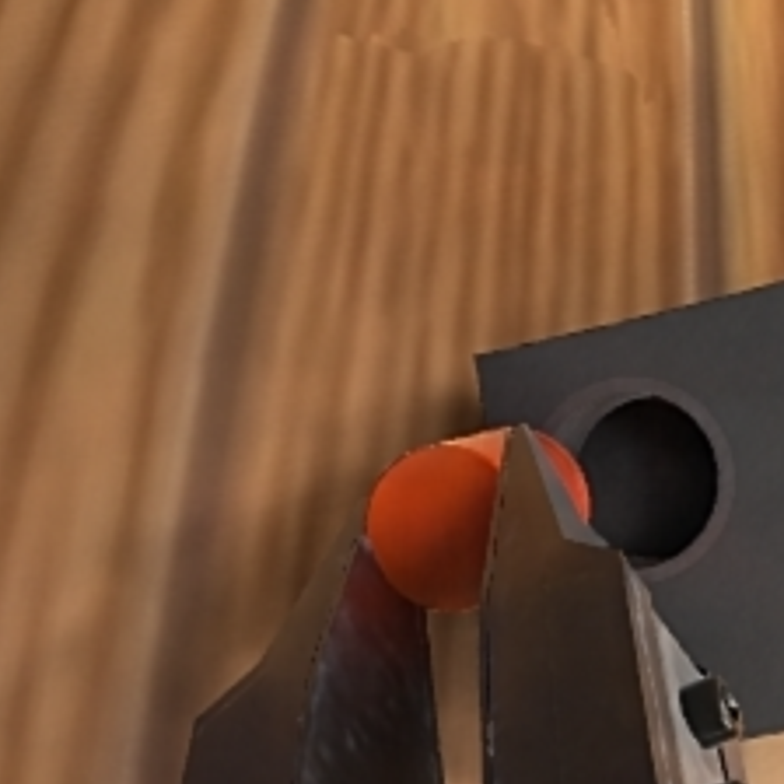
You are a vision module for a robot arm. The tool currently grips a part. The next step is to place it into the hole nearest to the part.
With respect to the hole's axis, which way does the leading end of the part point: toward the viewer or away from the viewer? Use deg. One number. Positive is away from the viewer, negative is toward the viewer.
+2
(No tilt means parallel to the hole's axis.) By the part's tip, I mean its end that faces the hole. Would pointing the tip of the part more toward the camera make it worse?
No
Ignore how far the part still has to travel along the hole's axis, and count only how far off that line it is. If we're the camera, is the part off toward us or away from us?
away from us
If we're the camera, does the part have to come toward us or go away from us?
toward us
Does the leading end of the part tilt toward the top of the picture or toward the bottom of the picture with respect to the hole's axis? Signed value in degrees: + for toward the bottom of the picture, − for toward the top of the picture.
-4
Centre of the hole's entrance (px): [628, 480]
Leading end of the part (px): [512, 504]
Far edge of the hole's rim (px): [541, 492]
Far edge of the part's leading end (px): [438, 512]
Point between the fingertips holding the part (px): [460, 469]
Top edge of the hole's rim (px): [616, 392]
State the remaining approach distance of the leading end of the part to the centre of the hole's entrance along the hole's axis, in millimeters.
Unclear when looking along the axis: roughly 0 to 13 mm. A side view would settle it.
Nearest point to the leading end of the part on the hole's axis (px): [627, 481]
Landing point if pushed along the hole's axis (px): [514, 503]
